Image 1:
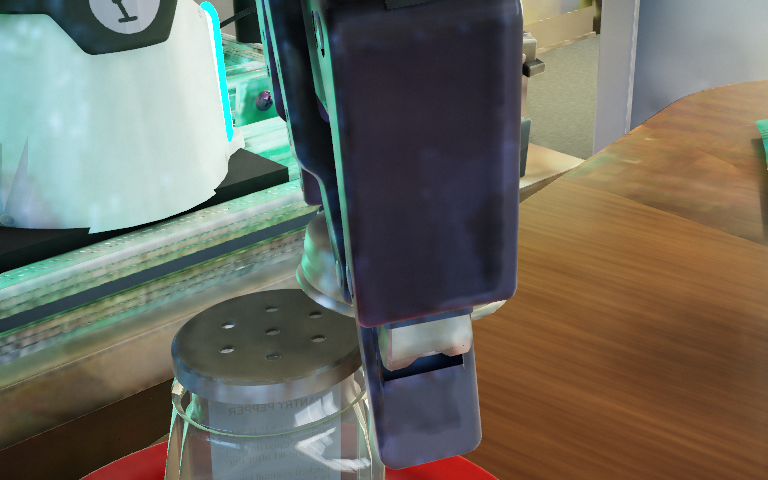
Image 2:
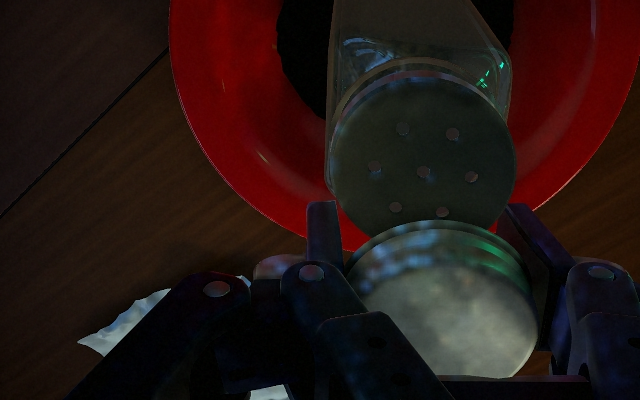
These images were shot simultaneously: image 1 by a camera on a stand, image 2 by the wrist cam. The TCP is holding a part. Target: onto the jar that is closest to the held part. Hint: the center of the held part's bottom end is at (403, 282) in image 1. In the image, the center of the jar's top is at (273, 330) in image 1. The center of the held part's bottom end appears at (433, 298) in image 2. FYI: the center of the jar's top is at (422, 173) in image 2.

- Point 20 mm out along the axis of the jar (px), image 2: (435, 218)
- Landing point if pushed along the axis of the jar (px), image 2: (430, 284)
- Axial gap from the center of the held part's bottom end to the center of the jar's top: 5.7 mm
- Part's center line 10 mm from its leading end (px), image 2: (440, 331)
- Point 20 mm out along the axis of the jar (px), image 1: (266, 244)
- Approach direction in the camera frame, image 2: [0.02, -0.47, 0.88]
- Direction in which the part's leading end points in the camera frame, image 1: [-0.11, 0.93, 0.35]
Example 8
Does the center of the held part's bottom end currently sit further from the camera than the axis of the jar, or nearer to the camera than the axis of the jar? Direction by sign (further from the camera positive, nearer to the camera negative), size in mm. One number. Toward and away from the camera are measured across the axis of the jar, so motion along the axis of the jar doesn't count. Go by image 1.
8.5
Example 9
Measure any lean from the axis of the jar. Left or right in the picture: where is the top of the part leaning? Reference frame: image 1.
Right
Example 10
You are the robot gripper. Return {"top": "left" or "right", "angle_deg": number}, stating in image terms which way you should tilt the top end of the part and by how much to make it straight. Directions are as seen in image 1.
{"top": "left", "angle_deg": 8}
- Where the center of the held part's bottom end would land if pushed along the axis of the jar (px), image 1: (403, 305)
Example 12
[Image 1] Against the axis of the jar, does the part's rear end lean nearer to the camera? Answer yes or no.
No
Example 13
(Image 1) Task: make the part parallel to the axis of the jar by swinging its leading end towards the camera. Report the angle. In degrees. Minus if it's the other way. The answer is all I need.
-3
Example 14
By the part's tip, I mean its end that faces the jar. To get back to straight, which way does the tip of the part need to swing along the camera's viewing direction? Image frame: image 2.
Away from the camera
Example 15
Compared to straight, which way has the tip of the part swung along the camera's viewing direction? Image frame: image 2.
Toward the camera
